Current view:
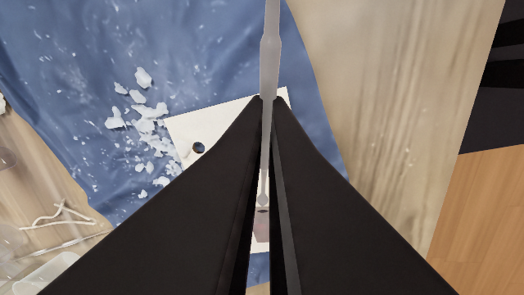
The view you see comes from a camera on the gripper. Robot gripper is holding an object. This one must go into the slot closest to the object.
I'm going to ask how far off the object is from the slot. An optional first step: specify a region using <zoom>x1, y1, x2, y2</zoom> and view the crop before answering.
<zoom>210, 140, 310, 240</zoom>
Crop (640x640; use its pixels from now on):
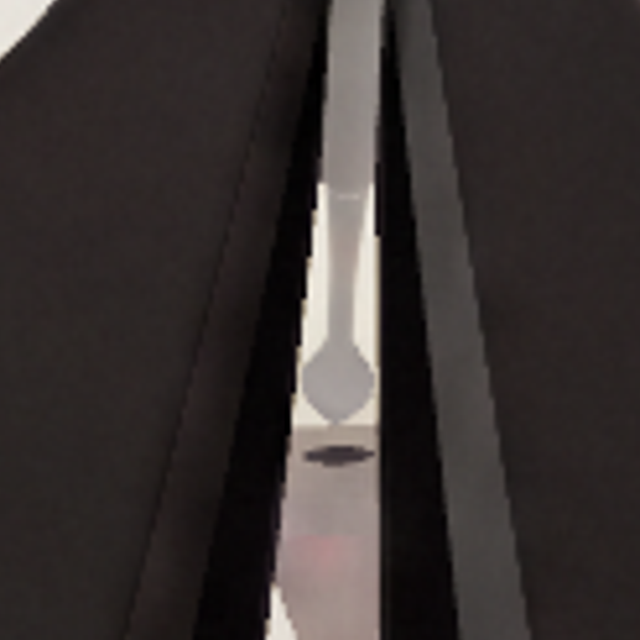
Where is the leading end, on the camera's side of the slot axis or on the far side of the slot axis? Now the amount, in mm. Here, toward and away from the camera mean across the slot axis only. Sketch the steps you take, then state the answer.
Leading end at (335, 424), slot at (337, 455)
Gap along the axis ≈ 3.2 mm
Pushed straight in, it lands at (339, 440)
Its miss has a component of 13.7 px away from the camera
Scale that way ≈ 8.21 px/mm
Offset = 13.7 / 8.21 = 1.7 mm
Answer: Far side, 1.7 mm
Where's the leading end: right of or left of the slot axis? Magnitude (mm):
Right, 0.6 mm
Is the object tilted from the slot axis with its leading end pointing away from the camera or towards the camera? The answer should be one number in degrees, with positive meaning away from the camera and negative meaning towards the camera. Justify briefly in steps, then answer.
If it were straight, the object would be seen about 33° from end-on
It's seen about 22° from end-on
Its rear end leans 33 - 22 = 11° towards the camera, so its leading end points away from the camera
Answer: 11
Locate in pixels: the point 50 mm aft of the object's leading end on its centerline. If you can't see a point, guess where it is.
(349, 162)
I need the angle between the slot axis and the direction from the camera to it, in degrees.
32°
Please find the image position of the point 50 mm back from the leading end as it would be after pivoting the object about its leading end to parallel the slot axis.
(248, 84)
